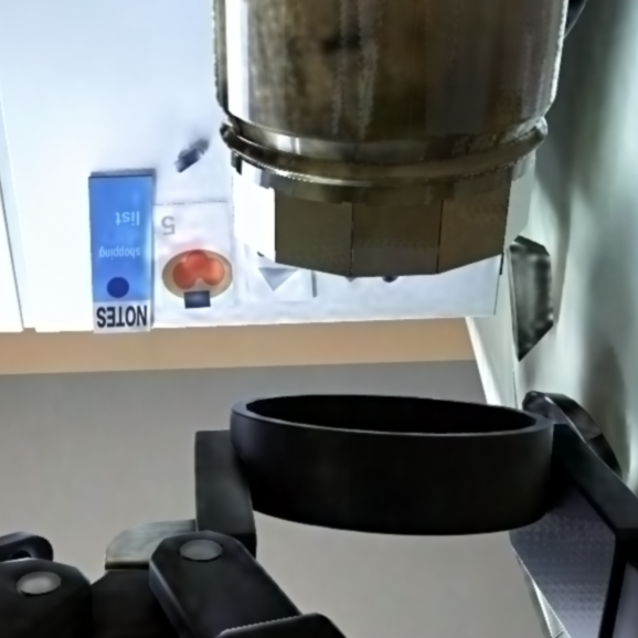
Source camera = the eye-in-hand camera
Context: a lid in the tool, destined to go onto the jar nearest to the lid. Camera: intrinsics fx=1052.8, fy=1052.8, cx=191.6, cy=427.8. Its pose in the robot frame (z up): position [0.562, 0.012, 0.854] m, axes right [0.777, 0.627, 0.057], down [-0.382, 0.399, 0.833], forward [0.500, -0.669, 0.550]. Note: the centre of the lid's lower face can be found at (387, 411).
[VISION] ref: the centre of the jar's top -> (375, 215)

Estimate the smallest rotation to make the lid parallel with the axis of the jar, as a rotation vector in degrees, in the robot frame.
[16, 19, 0]
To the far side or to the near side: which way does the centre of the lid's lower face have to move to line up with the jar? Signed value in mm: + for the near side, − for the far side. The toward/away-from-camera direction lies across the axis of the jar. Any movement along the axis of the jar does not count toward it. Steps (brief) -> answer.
Leading end at (387, 411), jar at (375, 215)
Gap along the axis ≈ 28.1 mm
Pushed straight on, it lands at (397, 238)
Its miss has a component of 22.7 px to the near side
Scale that way ≈ 2.82 px/mm
Offset = 22.7 / 2.82 = 8.0 mm
Answer: -8.0
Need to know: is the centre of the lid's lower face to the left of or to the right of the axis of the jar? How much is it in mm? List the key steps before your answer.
Leading end at (387, 411), jar at (375, 215)
Gap along the axis ≈ 28.1 mm
Pushed straight on, it lands at (397, 238)
Its miss has a component of 23.0 px right
Scale that way ≈ 7.26 px/mm
Offset = 23.0 / 7.26 = 3.2 mm
Answer: 3.2 mm right
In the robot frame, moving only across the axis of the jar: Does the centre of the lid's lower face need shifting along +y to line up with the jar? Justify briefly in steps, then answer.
Move right ≈ -3.2 mm, along [0.66, 0.75, 0.00]
Move to the far side ≈ 8.0 mm, along [0.75, -0.66, 0.00]
y: -3.2 × 0.75 + 8.0 × -0.66 = -7.7 mm
Answer: no
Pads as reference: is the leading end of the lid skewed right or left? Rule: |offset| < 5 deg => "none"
none
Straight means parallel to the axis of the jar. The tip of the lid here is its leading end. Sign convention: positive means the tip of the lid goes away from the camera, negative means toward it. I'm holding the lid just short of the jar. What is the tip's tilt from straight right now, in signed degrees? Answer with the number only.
25
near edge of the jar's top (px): (370, 278)
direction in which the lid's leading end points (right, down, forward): [0.03, -0.99, -0.15]
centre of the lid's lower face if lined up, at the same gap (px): (368, 383)
